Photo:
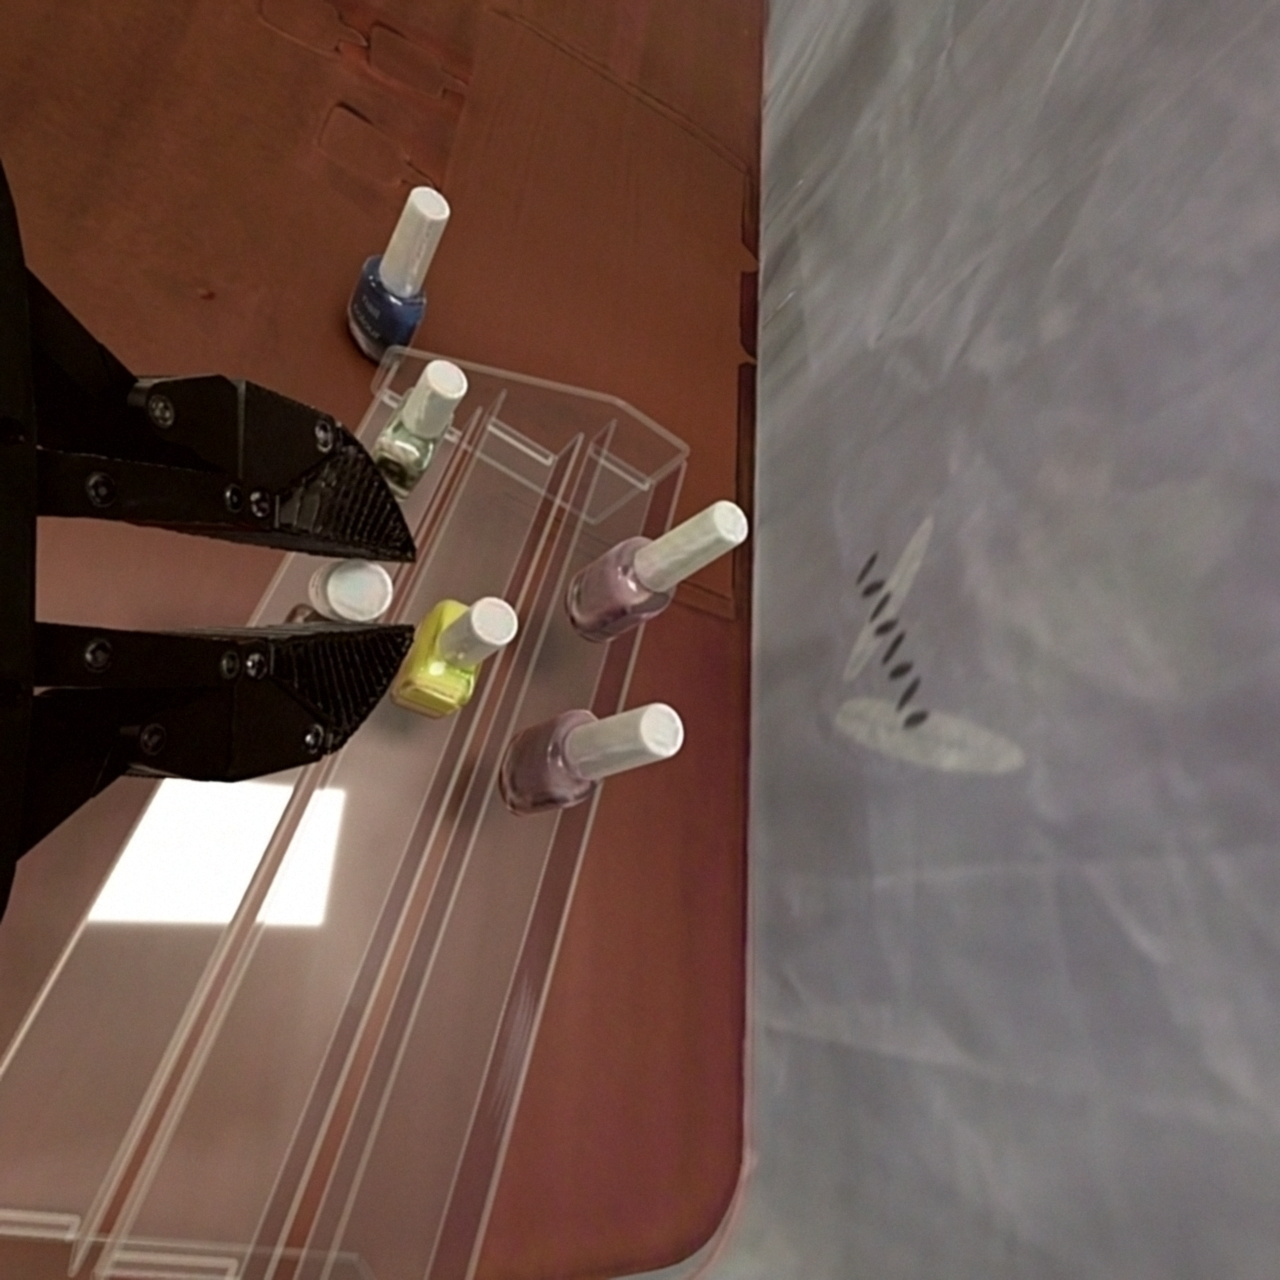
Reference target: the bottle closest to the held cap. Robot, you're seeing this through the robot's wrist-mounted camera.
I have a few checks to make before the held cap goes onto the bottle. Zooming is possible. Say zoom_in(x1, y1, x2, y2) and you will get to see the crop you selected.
zoom_in(210, 460, 440, 690)
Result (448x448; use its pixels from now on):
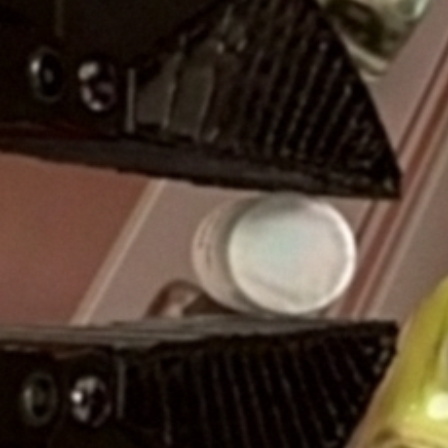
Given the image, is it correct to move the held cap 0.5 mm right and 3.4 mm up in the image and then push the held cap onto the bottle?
No. That move goes the wrong way. Swing the held cap's rear end 20° up in the image, pivoting on its bottom. Move the held cap 0.5 mm right and 3.4 mm down in the image. Then push it straight on.
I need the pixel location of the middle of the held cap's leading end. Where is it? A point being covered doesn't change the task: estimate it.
[253, 255]
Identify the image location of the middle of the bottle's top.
[221, 326]
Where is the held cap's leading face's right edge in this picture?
[312, 267]
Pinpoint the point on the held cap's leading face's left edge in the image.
[192, 242]
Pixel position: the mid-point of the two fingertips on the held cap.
[313, 256]
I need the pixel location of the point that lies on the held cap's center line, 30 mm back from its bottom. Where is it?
[291, 254]
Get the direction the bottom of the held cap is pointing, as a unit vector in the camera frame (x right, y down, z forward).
[-0.52, -0.06, 0.85]
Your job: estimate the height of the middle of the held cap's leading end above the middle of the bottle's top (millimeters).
23.6 mm
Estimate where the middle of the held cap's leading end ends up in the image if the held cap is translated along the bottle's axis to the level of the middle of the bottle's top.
[221, 304]
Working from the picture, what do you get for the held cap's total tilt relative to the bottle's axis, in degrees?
20°
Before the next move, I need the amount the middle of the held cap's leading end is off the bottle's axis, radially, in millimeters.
3.5 mm
